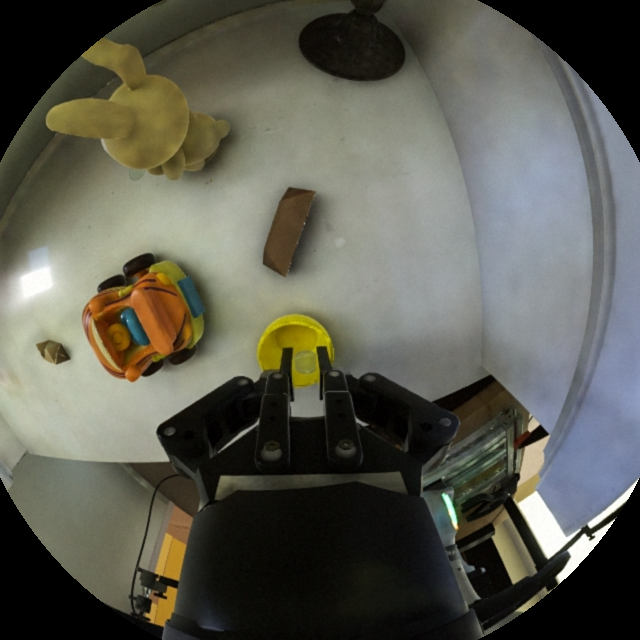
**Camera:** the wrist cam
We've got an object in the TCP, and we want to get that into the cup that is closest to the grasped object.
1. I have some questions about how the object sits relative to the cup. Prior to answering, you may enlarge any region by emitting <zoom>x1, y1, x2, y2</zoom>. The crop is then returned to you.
<zoom>190, 290, 360, 460</zoom>
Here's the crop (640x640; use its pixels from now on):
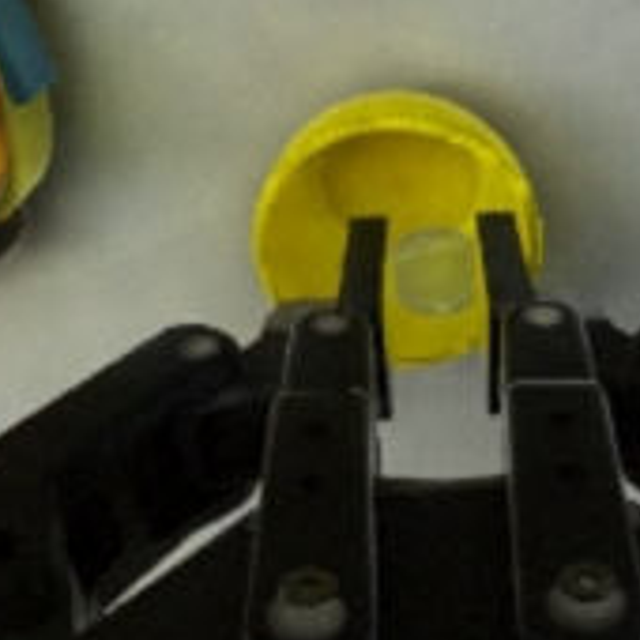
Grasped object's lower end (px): (436, 265)
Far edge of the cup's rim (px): (397, 361)
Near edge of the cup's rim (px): (397, 129)
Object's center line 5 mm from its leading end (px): (436, 280)
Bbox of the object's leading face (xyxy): [386, 223, 485, 304]
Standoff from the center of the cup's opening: 3.6 mm
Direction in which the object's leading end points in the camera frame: [-0.07, -0.44, 0.89]
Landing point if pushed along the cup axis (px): (435, 255)

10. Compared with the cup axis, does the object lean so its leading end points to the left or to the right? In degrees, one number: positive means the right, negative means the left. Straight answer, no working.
-1

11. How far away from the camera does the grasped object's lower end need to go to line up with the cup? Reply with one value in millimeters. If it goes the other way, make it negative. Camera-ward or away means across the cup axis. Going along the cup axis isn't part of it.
-0.3
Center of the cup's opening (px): (396, 253)
